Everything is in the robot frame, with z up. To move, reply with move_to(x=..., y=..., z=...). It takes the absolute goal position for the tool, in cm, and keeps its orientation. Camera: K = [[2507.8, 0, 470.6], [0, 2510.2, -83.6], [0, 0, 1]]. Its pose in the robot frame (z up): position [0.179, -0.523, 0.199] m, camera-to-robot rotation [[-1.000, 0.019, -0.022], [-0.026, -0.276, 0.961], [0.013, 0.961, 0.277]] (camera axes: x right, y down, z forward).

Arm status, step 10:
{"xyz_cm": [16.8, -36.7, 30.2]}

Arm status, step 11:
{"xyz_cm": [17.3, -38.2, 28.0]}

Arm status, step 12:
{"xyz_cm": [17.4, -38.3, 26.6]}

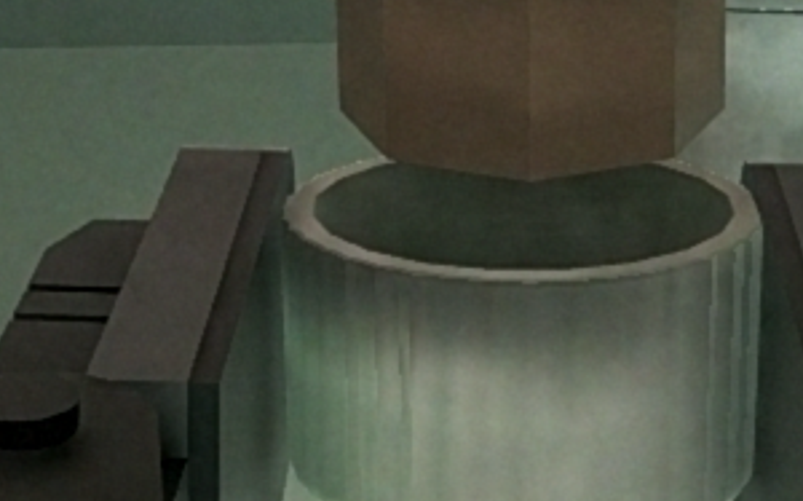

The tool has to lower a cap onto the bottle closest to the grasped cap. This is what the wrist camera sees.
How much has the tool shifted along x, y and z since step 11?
[0.1, -0.1, -1.4]
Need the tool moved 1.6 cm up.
move_to(x=17.4, y=-38.3, z=28.2)
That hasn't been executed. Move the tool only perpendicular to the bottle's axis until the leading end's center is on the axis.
move_to(x=17.3, y=-37.6, z=26.6)
